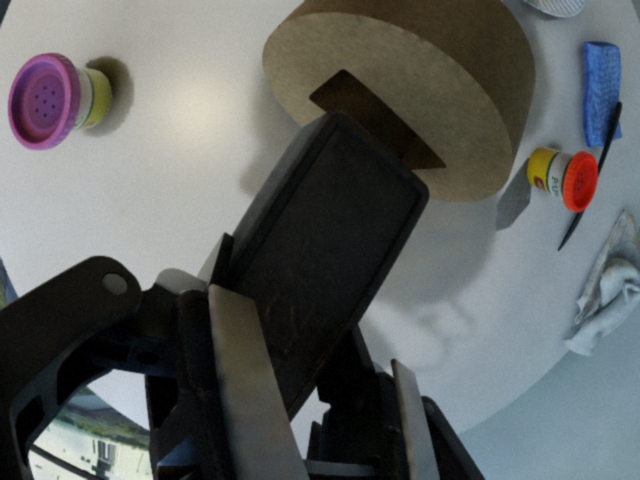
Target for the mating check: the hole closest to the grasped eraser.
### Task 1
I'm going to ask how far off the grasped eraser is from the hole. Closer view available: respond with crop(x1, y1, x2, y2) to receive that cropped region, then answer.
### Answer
crop(190, 20, 580, 410)
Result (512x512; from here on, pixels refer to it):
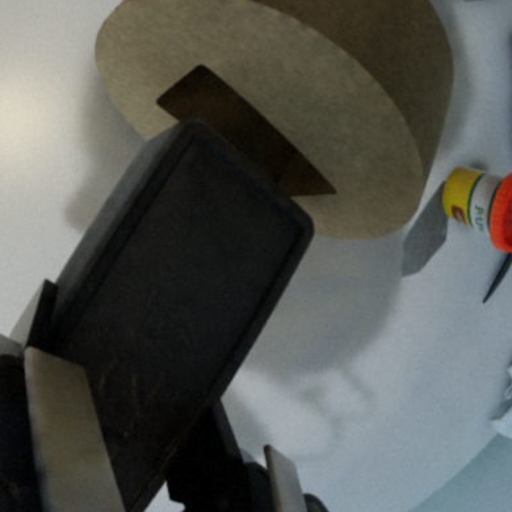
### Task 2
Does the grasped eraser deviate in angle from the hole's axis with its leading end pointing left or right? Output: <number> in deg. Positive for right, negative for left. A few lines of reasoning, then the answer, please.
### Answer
Leading end at [235, 174]
50 mm back along its center line: [144, 323]
If it were straight, that would be at [146, 325]
The difference has a component of 1.9 px left
At about 3.67 px/mm, that's 1.9 / 3.67 = 0.5 mm
Its tail end leans asin(0.5 / 50) = 1° that way, so its leading end points right
Answer: +1
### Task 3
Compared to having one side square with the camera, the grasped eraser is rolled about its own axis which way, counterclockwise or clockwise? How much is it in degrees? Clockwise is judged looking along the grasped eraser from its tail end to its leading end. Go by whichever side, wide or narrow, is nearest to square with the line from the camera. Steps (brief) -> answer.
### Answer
Across its leading end, its midline runs from [173, 124] to [287, 220]
Square to the camera, that would run from [166, 135] to [302, 217]
So it's rolled about 23° clockwise
Answer: 23° clockwise
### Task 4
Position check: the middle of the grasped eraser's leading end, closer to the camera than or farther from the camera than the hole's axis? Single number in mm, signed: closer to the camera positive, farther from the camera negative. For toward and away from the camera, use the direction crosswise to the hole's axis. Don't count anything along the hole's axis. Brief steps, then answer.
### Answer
Leading end at [235, 174], hole at [244, 142]
Gap along the axis ≈ 12.1 mm
Pushed straight in, it lands at [253, 144]
Its miss has a component of 3.6 px closer to the camera
Scale that way ≈ 1.52 px/mm
Offset = 3.6 / 1.52 = 2.4 mm
Answer: +2.4
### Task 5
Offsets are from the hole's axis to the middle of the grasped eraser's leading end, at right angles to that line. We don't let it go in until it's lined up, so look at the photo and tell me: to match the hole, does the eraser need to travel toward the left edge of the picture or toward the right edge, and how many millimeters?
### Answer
Toward the left edge, 2.7 mm
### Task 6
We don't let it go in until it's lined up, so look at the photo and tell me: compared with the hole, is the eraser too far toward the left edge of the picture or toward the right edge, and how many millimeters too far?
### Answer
Toward the right edge, 2.7 mm
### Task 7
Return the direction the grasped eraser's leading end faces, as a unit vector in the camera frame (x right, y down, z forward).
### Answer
[0.52, -0.85, 0.05]
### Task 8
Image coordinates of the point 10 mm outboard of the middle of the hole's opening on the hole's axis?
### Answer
[229, 167]
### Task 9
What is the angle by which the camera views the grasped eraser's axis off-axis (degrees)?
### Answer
68
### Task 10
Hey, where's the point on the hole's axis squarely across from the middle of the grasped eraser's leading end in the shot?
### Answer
[225, 172]
